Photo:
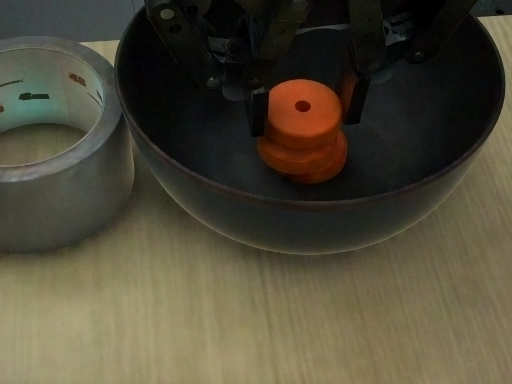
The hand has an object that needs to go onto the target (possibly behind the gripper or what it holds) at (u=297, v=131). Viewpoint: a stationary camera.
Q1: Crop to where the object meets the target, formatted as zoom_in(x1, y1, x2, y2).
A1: zoom_in(210, 20, 380, 190)
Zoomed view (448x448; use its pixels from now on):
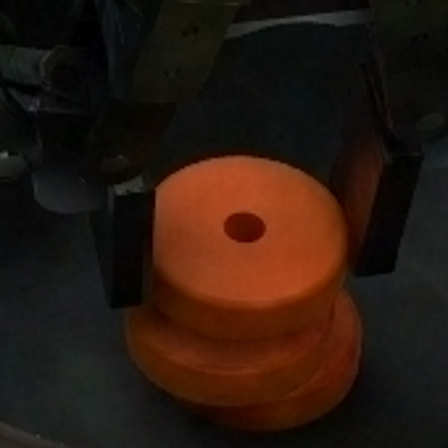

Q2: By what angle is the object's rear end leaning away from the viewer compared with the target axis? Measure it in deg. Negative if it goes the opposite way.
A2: -4

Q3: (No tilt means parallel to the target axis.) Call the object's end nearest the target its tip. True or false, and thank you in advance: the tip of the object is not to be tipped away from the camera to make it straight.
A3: True

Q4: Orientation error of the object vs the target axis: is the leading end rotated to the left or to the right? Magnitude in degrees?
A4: 1° left

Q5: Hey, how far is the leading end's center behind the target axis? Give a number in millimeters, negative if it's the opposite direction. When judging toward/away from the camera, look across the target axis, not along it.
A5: +3.2

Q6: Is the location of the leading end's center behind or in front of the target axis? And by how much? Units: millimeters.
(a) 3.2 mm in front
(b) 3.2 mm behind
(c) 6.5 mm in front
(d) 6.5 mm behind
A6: b

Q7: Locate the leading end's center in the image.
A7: (241, 267)

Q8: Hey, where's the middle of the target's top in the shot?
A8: (230, 293)

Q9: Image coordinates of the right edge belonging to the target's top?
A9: (334, 299)

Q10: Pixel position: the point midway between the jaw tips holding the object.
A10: (238, 257)

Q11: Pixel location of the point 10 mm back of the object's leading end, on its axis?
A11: (244, 228)

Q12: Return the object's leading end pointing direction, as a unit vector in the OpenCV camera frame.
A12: [-0.03, 0.63, 0.78]

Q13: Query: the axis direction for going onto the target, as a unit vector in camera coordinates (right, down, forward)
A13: [-0.01, 0.68, 0.73]

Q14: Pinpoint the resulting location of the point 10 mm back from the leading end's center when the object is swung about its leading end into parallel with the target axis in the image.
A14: (243, 225)

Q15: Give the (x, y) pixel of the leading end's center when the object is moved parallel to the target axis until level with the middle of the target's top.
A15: (240, 282)

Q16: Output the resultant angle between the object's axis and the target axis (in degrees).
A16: 4
